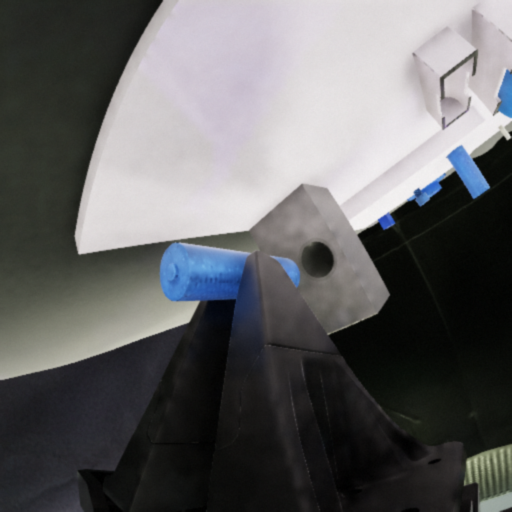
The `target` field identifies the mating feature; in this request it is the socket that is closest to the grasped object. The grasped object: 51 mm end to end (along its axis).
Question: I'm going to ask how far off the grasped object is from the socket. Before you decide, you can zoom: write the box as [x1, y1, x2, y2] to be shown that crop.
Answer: [160, 160, 390, 390]
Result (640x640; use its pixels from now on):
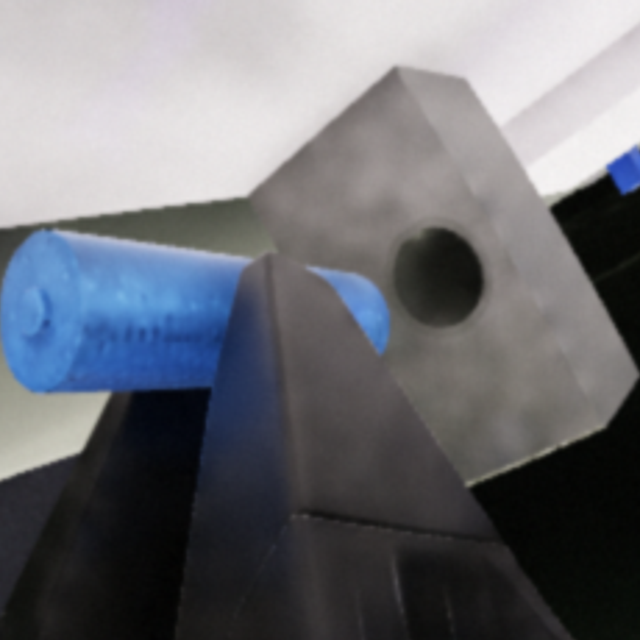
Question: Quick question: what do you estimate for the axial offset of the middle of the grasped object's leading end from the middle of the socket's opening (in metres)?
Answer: 0.0220
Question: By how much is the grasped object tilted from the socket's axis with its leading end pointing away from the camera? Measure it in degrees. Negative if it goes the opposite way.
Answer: +5
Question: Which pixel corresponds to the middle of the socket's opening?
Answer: [436, 277]
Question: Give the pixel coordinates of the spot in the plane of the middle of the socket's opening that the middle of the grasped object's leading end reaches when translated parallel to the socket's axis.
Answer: [420, 297]
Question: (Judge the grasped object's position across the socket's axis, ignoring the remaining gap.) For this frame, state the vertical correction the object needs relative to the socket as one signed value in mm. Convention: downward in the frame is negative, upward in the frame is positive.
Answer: +2.0 mm
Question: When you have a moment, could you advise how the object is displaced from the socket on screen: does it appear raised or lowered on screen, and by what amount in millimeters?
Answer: Lowered, 2.0 mm
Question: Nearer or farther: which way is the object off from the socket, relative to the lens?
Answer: Farther
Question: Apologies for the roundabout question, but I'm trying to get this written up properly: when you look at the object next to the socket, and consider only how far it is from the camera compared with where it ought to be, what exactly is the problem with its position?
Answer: It's too far from the camera
